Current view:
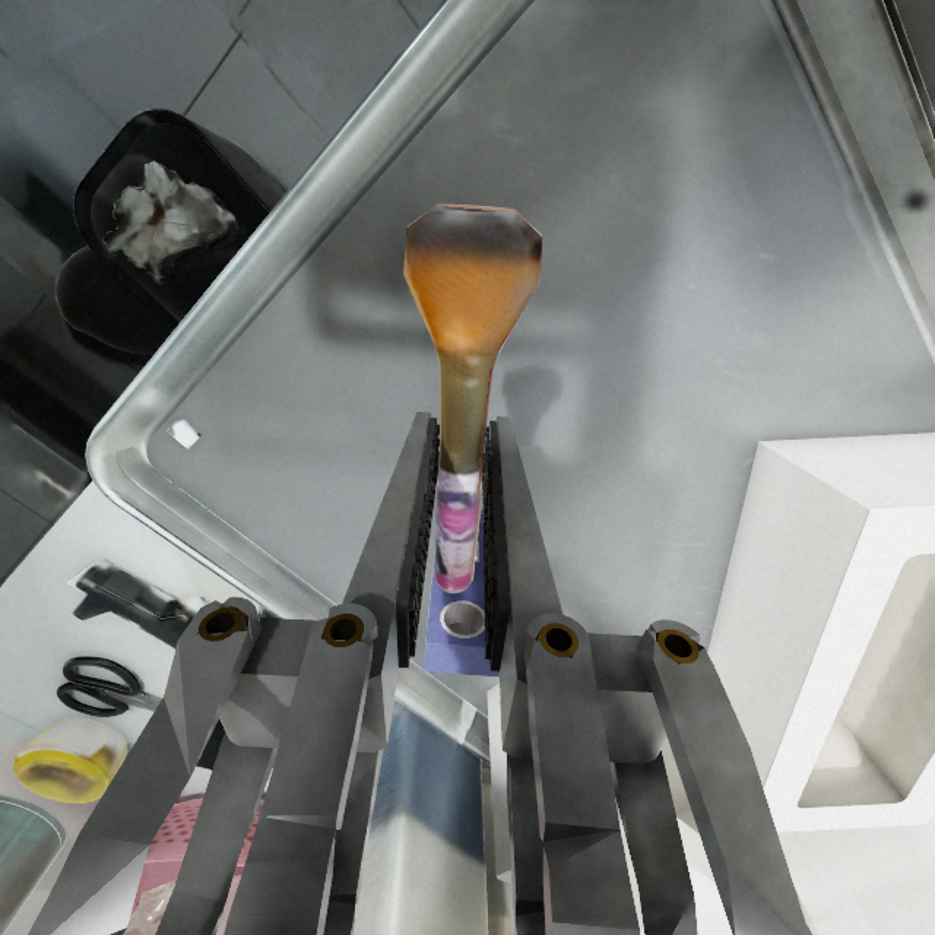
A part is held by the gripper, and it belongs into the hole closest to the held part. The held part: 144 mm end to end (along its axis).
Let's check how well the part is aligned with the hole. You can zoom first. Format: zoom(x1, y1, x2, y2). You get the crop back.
zoom(310, 460, 540, 690)
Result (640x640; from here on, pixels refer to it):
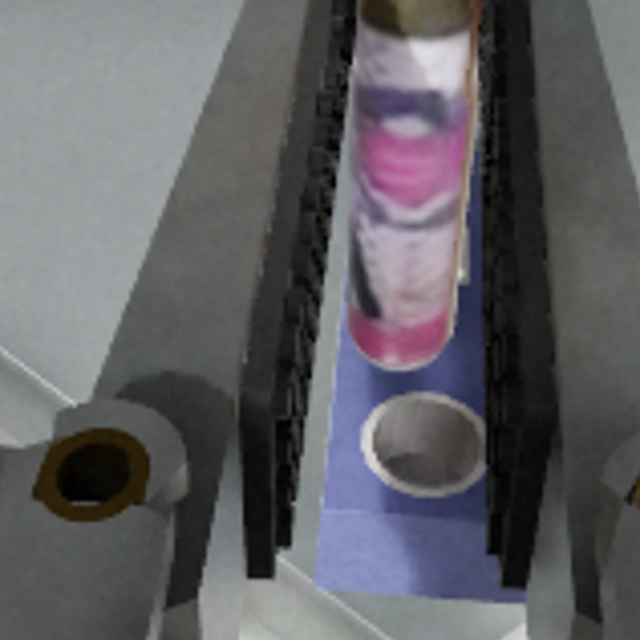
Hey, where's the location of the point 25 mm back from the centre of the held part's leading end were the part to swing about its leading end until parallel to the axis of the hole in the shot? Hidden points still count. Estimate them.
[415, 240]
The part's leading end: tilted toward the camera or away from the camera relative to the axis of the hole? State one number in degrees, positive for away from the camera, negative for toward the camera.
1
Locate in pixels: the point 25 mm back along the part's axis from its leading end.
[404, 241]
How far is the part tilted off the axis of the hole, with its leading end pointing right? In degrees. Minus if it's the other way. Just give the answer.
3
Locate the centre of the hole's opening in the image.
[427, 443]
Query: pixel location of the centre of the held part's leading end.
[398, 339]
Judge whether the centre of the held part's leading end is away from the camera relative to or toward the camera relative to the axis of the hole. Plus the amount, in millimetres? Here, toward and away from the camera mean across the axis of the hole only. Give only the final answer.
2 mm away
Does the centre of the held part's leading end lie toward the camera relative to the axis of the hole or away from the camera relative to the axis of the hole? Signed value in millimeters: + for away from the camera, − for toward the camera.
2
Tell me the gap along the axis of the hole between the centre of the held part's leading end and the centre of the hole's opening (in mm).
26
